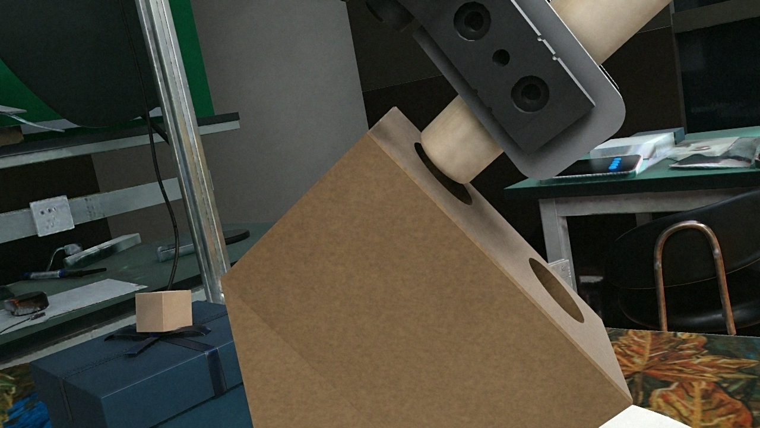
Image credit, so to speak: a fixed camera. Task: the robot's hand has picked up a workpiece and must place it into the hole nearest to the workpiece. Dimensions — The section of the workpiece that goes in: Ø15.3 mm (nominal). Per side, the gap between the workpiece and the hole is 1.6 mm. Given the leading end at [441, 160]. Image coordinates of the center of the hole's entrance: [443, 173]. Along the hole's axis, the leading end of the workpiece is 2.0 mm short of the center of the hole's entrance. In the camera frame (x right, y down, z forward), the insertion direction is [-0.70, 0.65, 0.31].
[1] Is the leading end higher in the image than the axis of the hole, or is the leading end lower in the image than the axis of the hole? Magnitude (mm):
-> Higher, 2.3 mm

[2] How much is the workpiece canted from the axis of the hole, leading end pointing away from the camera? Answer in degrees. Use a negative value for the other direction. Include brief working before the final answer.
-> If it were straight, the workpiece would be seen about 79° from end-on
It's seen about 74° from end-on
Its tail end leans 79 - 74 = 5° nearer to the camera, so its leading end points further from the camera
Answer: 5

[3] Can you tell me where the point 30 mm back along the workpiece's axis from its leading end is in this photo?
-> [547, 60]

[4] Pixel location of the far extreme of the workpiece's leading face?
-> [448, 154]

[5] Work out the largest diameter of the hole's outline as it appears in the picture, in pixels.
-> 84 px

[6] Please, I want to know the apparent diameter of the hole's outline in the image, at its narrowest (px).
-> 17 px

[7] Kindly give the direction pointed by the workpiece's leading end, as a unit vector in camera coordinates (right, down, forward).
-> [-0.66, 0.63, 0.40]

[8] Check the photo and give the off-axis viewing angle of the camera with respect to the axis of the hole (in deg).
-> 78 degrees

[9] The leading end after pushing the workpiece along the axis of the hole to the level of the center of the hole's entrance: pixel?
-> [435, 166]

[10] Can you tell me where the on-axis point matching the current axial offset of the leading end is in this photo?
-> [450, 167]
